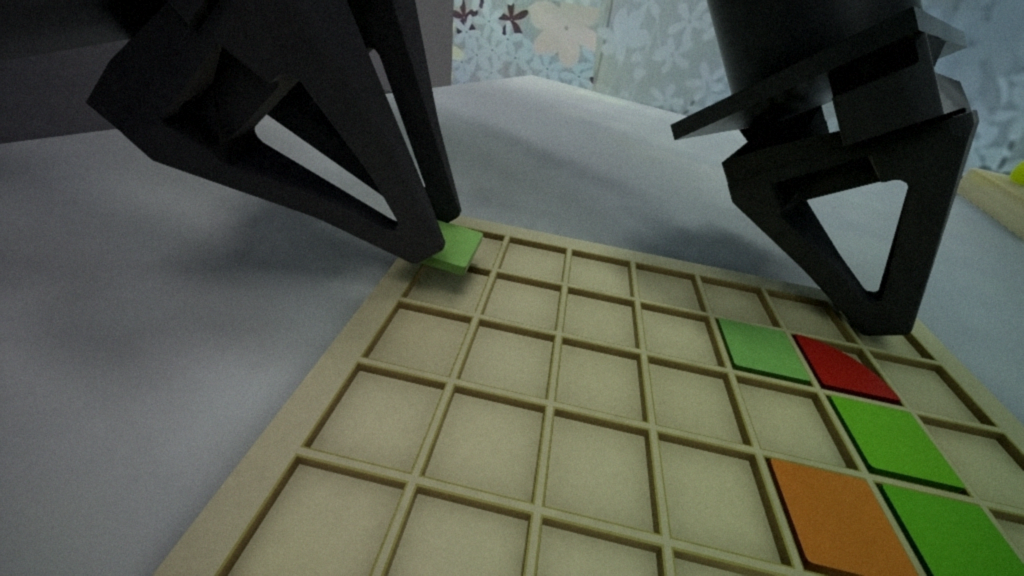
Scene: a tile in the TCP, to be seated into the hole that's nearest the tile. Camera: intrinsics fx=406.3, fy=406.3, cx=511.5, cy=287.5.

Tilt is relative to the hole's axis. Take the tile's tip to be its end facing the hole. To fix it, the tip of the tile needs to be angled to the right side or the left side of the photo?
It needs to be angled to the right side.
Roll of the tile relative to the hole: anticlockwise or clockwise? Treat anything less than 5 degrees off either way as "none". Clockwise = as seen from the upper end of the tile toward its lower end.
none
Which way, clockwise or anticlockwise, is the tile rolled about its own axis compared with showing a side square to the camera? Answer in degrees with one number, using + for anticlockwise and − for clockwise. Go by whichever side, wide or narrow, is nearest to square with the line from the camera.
-14
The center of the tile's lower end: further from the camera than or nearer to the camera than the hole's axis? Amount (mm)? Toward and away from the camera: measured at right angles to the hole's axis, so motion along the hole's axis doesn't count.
Further, 6.3 mm
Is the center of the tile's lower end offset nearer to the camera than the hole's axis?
No
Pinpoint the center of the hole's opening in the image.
(449, 282)
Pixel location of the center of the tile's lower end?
(441, 247)
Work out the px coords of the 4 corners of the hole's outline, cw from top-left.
(428, 257), (491, 270), (474, 312), (402, 296)
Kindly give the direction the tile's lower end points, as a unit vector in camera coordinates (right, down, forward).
[-0.23, 0.76, 0.60]
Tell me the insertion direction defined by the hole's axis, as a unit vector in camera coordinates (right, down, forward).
[-0.13, 0.79, 0.60]
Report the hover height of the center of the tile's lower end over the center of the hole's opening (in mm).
11.0 mm
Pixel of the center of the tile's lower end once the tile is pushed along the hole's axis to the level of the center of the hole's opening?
(440, 272)
